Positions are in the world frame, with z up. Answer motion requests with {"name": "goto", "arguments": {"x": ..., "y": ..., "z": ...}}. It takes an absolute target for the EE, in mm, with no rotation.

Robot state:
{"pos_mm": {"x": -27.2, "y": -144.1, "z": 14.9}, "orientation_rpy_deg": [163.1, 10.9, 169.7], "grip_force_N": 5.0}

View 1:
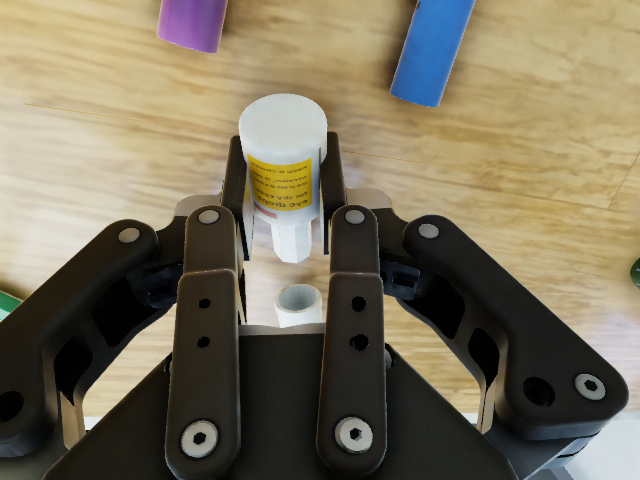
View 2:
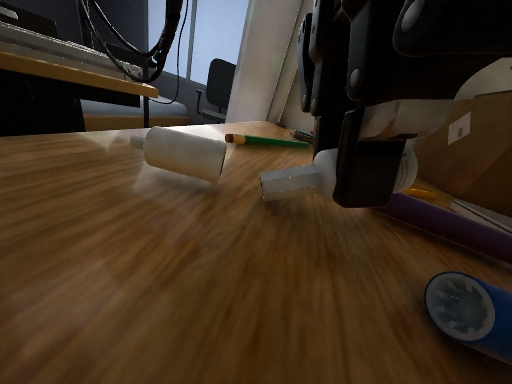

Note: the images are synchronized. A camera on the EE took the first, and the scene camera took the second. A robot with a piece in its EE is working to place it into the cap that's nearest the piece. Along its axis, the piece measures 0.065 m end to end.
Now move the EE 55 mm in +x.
{"name": "goto", "arguments": {"x": 27.8, "y": -144.1, "z": 14.9}}
